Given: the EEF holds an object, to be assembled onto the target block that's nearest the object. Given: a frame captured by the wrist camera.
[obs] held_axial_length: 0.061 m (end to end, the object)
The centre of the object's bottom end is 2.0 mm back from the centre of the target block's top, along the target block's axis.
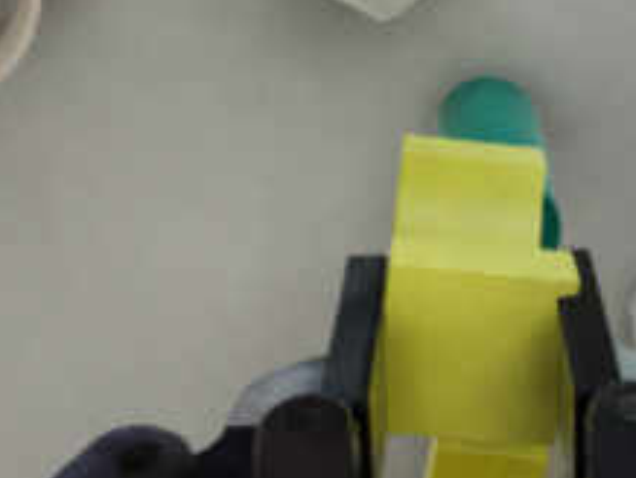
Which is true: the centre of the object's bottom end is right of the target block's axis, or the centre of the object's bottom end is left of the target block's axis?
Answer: left
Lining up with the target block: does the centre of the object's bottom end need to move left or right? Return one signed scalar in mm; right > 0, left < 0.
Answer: 6
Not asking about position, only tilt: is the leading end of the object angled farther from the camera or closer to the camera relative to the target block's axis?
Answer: farther
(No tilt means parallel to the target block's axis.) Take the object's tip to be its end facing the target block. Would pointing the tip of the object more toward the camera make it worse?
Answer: No
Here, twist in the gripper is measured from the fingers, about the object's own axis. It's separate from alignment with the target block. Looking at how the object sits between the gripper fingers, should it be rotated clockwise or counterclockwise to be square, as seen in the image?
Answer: Counterclockwise
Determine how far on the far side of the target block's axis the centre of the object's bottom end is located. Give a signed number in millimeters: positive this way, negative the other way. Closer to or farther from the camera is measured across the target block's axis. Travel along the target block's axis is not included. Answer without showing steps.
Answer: -8
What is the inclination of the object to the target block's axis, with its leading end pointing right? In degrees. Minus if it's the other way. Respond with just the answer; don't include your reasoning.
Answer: -1
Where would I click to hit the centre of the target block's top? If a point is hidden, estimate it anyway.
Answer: (496, 233)
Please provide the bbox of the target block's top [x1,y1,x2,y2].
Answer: [432, 175, 561, 290]
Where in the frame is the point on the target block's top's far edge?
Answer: (499, 290)
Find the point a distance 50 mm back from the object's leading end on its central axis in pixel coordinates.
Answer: (472, 323)
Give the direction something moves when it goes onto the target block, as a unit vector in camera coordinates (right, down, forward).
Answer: [-0.03, -0.31, 0.95]
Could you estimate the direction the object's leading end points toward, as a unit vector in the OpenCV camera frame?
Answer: [-0.04, -0.22, 0.97]
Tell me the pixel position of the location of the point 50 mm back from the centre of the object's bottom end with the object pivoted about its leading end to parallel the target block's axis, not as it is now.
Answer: (468, 348)
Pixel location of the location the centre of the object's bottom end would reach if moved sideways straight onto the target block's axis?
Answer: (497, 238)
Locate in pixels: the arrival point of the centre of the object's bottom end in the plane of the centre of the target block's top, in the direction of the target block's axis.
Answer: (465, 201)
